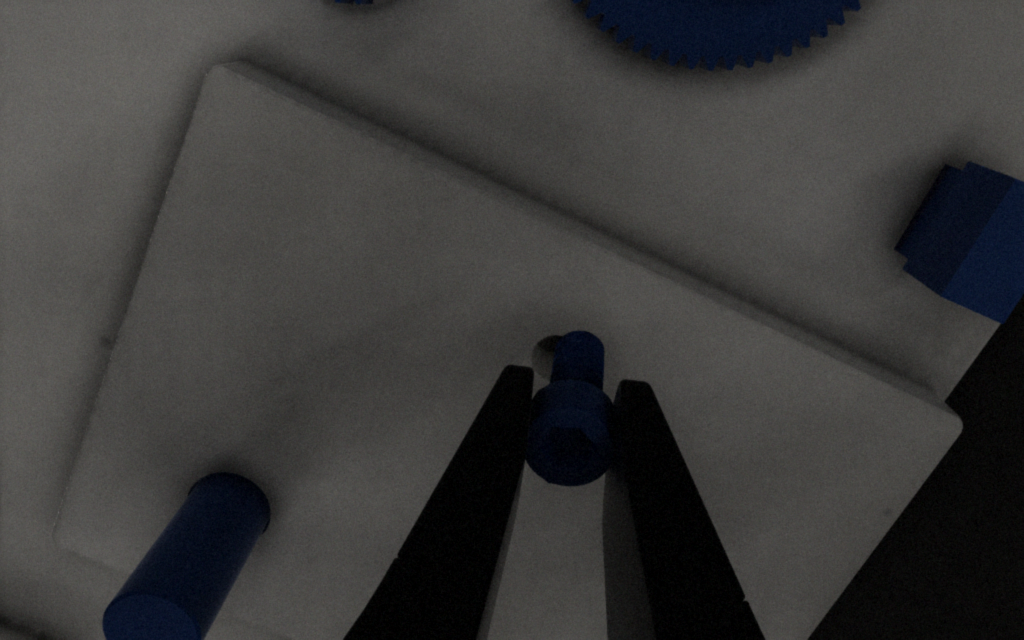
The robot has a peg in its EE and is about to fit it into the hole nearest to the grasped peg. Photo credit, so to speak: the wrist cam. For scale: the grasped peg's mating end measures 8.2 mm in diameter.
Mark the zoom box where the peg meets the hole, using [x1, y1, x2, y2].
[480, 170, 780, 470]
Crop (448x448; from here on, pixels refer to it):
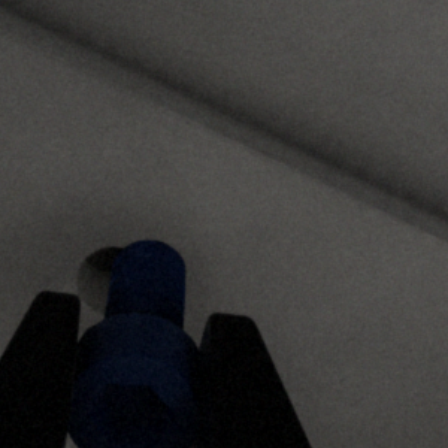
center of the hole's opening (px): (113, 281)
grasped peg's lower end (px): (148, 270)
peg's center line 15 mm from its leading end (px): (141, 338)
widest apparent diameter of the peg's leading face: 74 px
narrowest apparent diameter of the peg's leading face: 66 px
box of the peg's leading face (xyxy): [112, 236, 185, 302]
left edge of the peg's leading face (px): (111, 271)
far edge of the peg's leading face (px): (151, 303)
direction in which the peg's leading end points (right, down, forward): [0.12, -0.42, 0.90]
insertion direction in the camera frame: [0.03, -0.34, 0.94]
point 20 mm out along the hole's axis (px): (115, 351)
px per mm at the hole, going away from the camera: 7.5
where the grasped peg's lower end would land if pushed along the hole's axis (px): (143, 220)
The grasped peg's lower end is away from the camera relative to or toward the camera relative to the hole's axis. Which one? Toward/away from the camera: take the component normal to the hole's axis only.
toward
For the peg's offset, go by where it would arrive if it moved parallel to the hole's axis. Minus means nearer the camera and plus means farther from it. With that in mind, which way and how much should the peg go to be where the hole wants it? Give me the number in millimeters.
+7.8 mm
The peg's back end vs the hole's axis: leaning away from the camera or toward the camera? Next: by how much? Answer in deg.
away, 5°
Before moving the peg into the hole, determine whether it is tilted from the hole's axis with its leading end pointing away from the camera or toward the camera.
toward
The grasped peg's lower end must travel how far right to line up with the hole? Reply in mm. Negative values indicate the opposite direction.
-4.2
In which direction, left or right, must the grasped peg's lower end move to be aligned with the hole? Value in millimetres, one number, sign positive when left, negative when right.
4.2
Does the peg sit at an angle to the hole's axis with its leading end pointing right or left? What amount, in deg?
right, 5°
